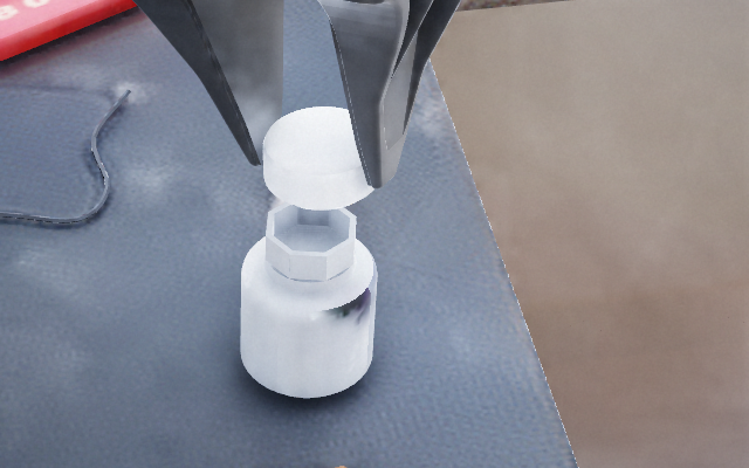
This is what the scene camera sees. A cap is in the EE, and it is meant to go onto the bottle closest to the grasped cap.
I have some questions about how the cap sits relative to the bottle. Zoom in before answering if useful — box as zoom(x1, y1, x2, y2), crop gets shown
zoom(220, 100, 430, 310)
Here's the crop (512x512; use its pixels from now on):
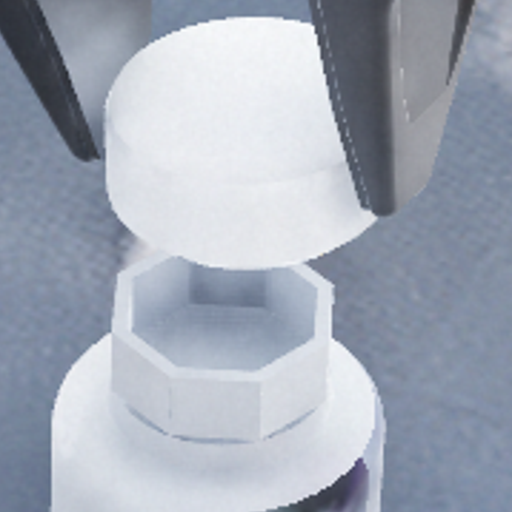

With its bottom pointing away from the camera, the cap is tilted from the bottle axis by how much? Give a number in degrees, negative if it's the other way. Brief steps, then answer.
If it were straight, the cap would be seen about 50° from end-on
It's seen about 53° from end-on
Its top leans 53 - 50 = 3° away from the camera, so its bottom points toward the camera
Final answer: -3

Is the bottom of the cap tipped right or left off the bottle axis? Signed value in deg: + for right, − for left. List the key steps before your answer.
Bottom at (251, 191)
10 mm back along its center line: (248, 105)
If it were straight, that would be at (253, 109)
The difference has a component of 4.9 px left
At about 10.78 px/mm, that's 4.9 / 10.78 = 0.5 mm
Its top leans asin(0.5 / 10) = 3° that way, so its bottom points right
Final answer: 3

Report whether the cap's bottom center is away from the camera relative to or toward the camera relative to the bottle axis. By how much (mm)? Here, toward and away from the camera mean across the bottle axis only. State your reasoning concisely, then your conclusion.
Bottom at (251, 191), bottle at (222, 307)
Gap along the axis ≈ 10.7 mm
Pushed straight on, it lands at (248, 276)
Its miss has a component of 31.9 px away from the camera
Scale that way ≈ 6.89 px/mm
Offset = 31.9 / 6.89 = 4.6 mm
Final answer: 4.6 mm away
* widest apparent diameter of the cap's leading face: 287 px
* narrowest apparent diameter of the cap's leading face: 172 px
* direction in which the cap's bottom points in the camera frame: [0.01, 0.78, 0.62]
